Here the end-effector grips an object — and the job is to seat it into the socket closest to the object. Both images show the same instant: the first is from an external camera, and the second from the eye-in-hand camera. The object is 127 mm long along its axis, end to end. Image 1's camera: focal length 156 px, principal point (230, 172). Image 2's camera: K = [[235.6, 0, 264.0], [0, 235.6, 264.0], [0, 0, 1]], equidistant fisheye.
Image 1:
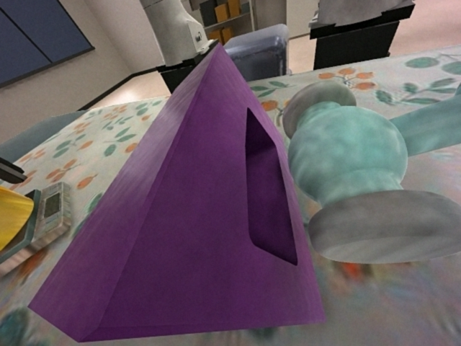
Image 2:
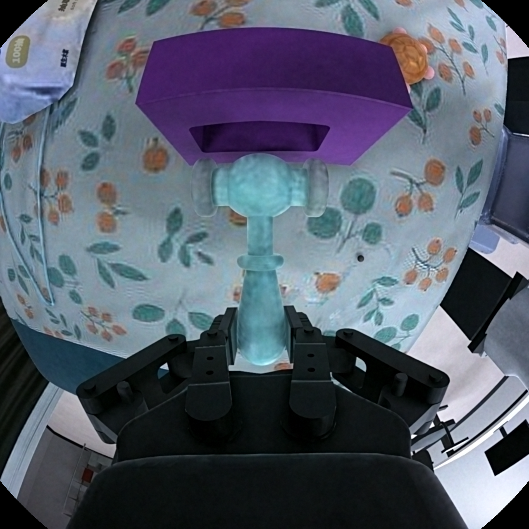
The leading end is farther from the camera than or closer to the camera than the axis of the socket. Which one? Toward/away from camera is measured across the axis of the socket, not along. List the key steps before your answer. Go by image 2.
Image 2: leading end at (259, 154), socket at (259, 138)
Image 1: leading end at (290, 171), socket at (268, 171)
Let g be the gap along the axis, d the offset away from image 2's camera, and s the offset to the right in image 2
s ≈ 0.1 mm
In image 2 it looks 9.9 mm out along the axis: 0.89 g + 0.46 d = 9.9
In image 1 it looks 3.8 mm across the axis (down is positive): 0.68 d - 0.74 s = 3.8
Solving: g = 8.2 mm, d = 5.7 mm
=> farther
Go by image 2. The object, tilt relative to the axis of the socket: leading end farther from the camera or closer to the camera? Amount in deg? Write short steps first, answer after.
If it were straight, the object would be seen about 67° from end-on
It's seen about 72° from end-on
Its rear end leans 72 - 67 = 5° farther from the camera, so its leading end points closer to the camera
=> closer, 5 deg
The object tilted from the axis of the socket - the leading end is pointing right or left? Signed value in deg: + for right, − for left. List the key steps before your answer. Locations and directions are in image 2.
Leading end at (259, 154)
50 mm back along its center line: (259, 241)
If it were straight, that would be at (260, 241)
The difference has a component of 0.9 px left
At about 1.81 px/mm, that's 0.9 / 1.81 = 0.5 mm
Its rear end leans asin(0.5 / 50) = 1° that way, so its leading end points right
=> 1
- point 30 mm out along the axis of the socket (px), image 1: (341, 142)
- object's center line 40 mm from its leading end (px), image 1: (406, 136)
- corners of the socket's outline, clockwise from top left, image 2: (186, 126), (332, 124), (316, 152), (203, 154)
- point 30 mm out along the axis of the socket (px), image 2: (260, 188)
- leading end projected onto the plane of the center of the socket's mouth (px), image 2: (259, 142)
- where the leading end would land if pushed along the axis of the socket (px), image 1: (274, 177)
